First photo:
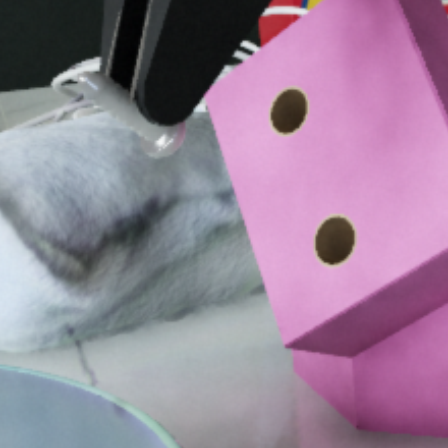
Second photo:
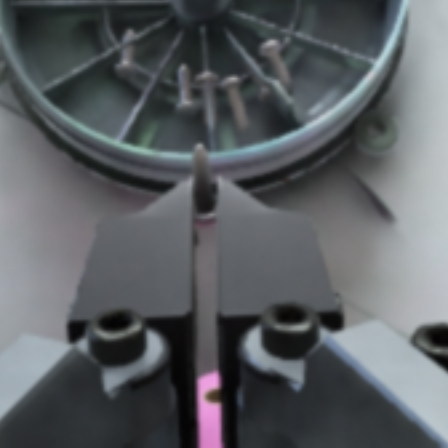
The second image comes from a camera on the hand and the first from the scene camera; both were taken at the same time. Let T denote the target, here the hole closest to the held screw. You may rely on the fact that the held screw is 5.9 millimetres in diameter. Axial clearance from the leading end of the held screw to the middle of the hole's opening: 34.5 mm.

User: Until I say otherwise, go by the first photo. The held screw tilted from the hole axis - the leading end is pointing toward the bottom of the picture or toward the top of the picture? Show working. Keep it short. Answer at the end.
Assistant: Leading end at (170, 138)
10 mm back along its center line: (112, 98)
If it were straight, that would be at (107, 117)
The difference has a component of 19.6 px toward the top of the picture
At about 9.13 px/mm, that's 19.6 / 9.13 = 2.1 mm
Its tail end leans asin(2.1 / 10) = 12° that way, so its leading end points toward the bottom of the picture
Final answer: down
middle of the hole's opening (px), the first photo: (334, 240)
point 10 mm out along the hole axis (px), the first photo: (290, 227)
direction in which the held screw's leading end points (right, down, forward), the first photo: [0.55, 0.37, 0.75]
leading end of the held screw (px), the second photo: (206, 223)
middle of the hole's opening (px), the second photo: (222, 395)
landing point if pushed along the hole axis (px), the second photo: (222, 410)
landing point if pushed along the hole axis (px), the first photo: (343, 197)

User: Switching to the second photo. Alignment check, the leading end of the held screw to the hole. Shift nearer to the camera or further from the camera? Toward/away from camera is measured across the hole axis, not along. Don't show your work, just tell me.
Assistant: further

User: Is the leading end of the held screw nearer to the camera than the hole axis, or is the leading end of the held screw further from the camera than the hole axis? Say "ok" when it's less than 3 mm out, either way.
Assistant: nearer

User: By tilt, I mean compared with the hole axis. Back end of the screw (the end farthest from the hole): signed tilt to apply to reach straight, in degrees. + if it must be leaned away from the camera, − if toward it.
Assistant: 13°
